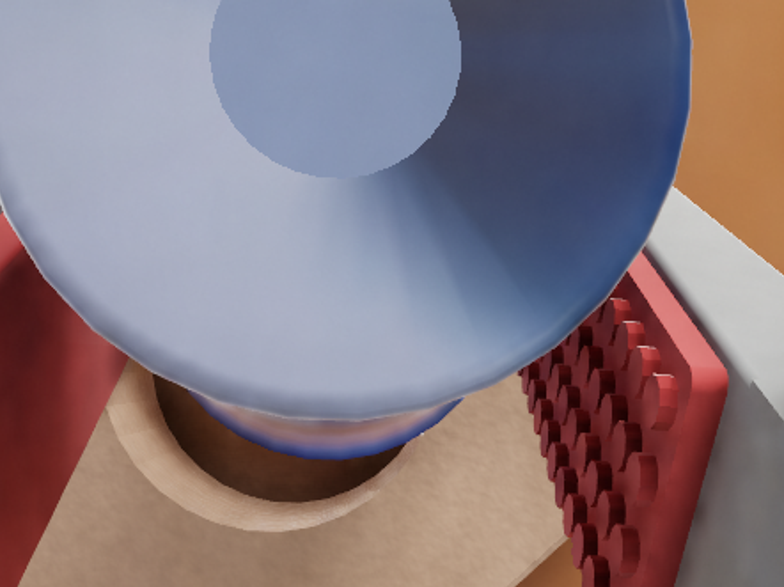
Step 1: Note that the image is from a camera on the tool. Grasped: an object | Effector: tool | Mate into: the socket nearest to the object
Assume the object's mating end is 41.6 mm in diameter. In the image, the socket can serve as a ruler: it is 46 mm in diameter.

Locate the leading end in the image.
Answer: x=329, y=282
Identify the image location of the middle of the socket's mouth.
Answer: x=268, y=362
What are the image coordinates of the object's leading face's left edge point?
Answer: x=149, y=280
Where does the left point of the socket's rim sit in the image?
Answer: x=99, y=362
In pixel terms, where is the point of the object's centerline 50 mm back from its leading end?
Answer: x=332, y=172
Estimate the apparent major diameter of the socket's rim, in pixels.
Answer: 343 px
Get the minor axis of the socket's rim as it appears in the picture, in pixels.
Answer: 336 px
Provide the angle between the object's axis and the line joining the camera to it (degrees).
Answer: 8.6 degrees
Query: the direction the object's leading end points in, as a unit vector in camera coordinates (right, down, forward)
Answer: [-0.04, 0.01, 1.00]
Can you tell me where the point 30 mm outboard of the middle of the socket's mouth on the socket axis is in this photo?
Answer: x=233, y=360
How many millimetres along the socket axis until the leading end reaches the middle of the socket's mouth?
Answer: Unclear from nearly end-on: about 14 to 29 mm. A side view would settle it.
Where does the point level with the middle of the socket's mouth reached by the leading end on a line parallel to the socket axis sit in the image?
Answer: x=337, y=293
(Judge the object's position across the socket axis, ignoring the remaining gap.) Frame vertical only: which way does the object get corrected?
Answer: Toward the bottom
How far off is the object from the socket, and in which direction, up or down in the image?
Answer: 9.3 mm up
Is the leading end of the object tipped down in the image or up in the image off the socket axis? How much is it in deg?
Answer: down, 3.9 degrees
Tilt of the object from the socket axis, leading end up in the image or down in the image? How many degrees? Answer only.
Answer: down, 3.9 degrees
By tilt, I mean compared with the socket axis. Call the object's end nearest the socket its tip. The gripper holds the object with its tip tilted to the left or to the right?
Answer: The tip is tilted to the left.
